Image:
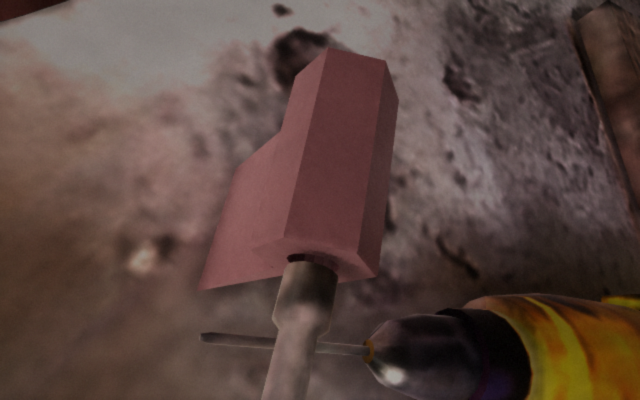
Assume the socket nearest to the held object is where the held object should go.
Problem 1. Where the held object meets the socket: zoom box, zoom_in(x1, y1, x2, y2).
zoom_in(200, 190, 410, 400)
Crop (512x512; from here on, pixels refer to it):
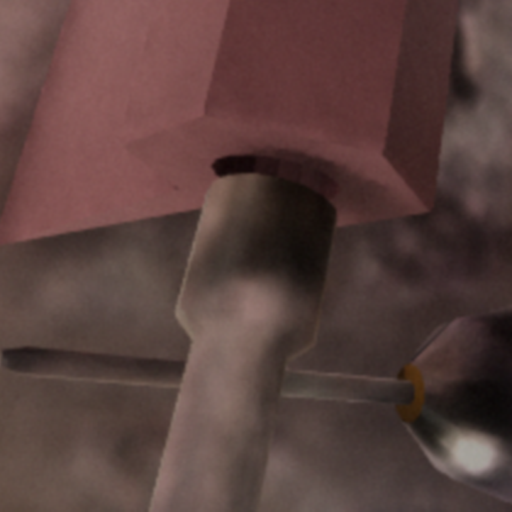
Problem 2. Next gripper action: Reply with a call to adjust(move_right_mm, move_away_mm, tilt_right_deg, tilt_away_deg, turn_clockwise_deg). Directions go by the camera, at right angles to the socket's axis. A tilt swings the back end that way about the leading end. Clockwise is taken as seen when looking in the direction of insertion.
adjust(-0.2, 4.6, 1, 9, 0)
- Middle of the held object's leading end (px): (272, 205)
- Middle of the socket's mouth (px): (275, 178)
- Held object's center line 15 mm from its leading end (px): (234, 373)
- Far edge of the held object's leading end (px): (266, 232)
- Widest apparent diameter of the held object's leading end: 131 px
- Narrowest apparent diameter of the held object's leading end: 55 px
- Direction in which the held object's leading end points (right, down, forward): [0.19, -0.80, 0.57]
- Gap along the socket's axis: 4.0 mm
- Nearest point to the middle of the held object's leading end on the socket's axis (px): (268, 218)
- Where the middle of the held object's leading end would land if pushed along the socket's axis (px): (280, 164)
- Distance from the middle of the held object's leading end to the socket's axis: 4.6 mm
